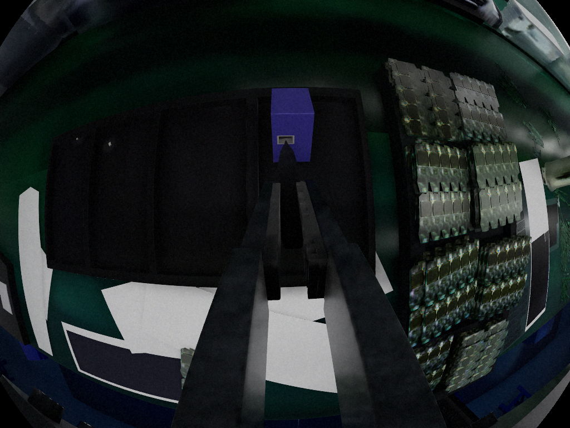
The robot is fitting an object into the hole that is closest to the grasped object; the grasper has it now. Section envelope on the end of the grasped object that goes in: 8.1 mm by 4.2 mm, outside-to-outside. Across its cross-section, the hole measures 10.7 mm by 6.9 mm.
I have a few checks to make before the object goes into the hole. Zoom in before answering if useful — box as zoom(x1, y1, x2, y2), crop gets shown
zoom(240, 100, 340, 200)
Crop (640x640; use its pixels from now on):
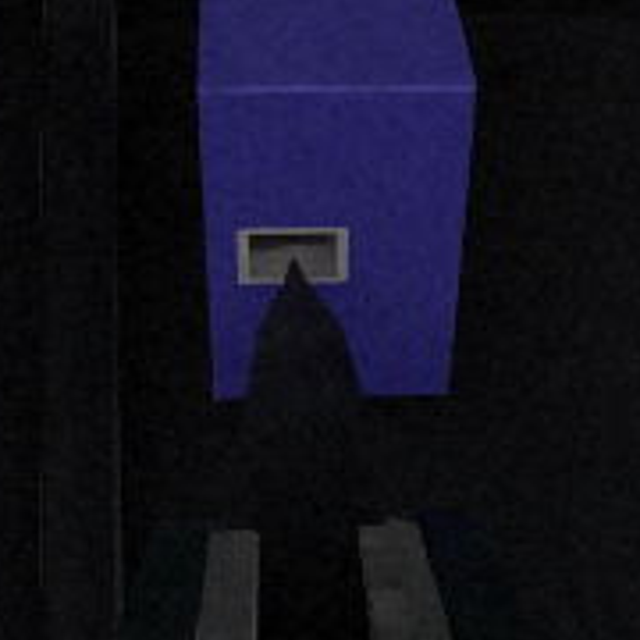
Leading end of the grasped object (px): (294, 266)
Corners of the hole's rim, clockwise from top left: (247, 234), (337, 232), (336, 276), (249, 278)
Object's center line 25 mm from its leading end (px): (295, 323)
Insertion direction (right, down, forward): [-0.03, -0.83, 0.56]
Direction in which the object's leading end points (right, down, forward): [0.00, -0.53, 0.85]
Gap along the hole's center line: 6 mm
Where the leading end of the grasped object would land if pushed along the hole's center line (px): (292, 238)
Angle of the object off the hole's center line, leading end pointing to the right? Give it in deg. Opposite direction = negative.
0
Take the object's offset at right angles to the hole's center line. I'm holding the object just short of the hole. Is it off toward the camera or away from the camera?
It's off toward the camera.
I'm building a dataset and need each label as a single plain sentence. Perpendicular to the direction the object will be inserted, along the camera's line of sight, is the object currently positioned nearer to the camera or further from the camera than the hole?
It is positioned nearer to the camera.
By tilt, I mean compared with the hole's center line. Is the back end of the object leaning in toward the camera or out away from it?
toward
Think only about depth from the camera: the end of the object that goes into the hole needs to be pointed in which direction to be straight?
Toward the camera
